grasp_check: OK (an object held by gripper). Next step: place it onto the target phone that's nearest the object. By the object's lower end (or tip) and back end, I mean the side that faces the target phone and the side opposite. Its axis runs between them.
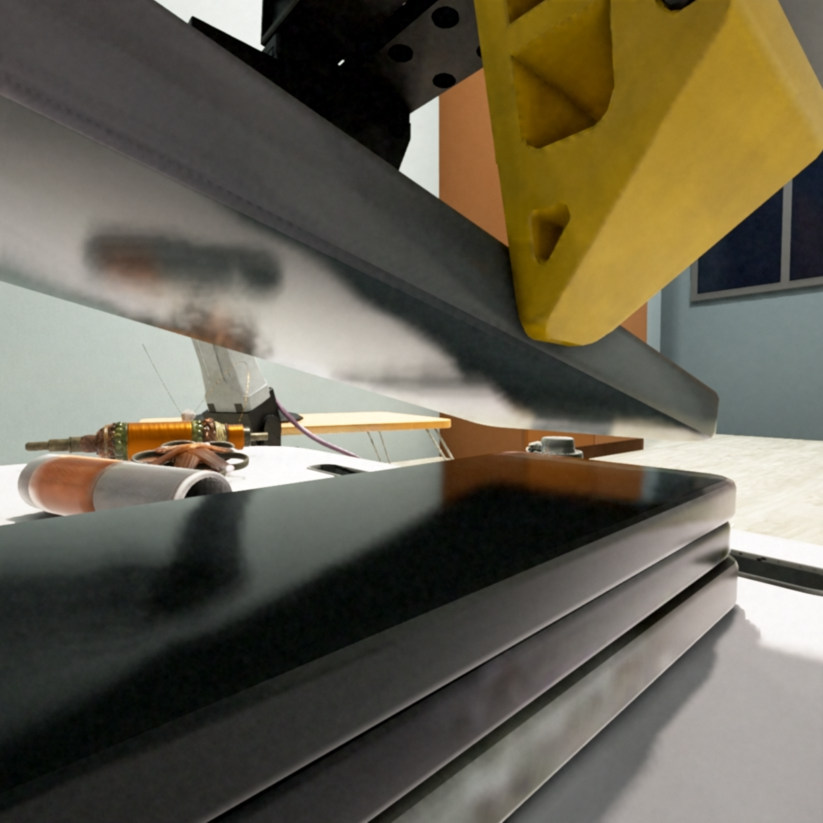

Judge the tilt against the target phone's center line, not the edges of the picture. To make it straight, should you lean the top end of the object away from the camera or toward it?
toward
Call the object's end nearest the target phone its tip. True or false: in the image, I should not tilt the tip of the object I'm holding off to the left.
True
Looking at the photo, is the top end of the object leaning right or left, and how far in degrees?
Right, 11°
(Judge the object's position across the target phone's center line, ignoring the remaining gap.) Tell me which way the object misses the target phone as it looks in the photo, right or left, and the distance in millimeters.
Left, 6 millimeters
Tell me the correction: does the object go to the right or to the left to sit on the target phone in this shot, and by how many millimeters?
To the right, 6 millimeters
